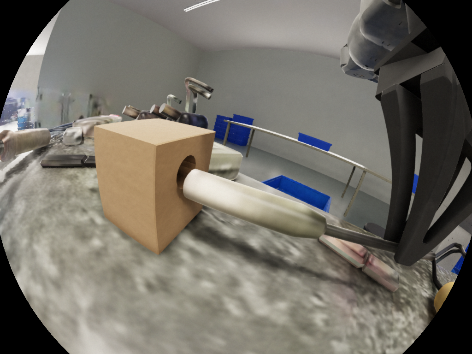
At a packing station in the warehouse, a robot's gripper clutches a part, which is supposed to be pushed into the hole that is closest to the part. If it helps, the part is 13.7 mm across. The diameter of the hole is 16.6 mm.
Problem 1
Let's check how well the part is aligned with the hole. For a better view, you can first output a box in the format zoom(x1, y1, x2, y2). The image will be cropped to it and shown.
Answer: zoom(140, 100, 300, 260)
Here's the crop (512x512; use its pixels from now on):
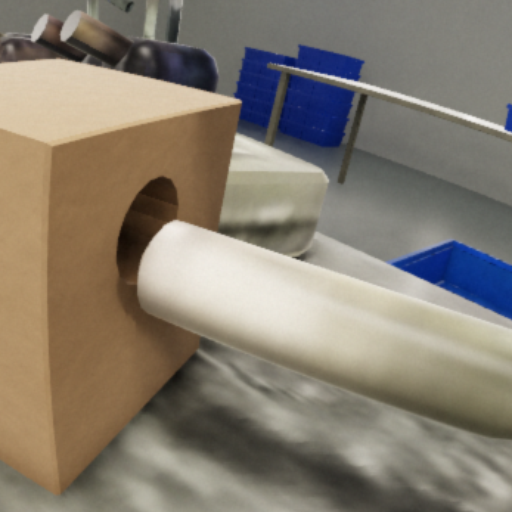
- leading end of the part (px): (154, 263)
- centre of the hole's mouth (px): (149, 231)
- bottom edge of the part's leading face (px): (140, 303)
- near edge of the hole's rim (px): (123, 219)
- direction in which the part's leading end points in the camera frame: [-0.92, -0.30, 0.24]
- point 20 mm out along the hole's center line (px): (273, 276)
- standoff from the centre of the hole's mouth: 3 mm
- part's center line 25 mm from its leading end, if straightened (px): (318, 324)
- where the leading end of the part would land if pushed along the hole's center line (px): (137, 256)
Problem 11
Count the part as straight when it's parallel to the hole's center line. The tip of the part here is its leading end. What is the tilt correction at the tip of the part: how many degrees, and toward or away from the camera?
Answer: 3.6° toward the camera
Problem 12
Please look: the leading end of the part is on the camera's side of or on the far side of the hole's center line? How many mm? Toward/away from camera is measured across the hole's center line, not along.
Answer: camera's side, 1 mm
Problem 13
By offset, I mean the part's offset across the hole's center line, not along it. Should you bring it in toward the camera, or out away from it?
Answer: Out away from it
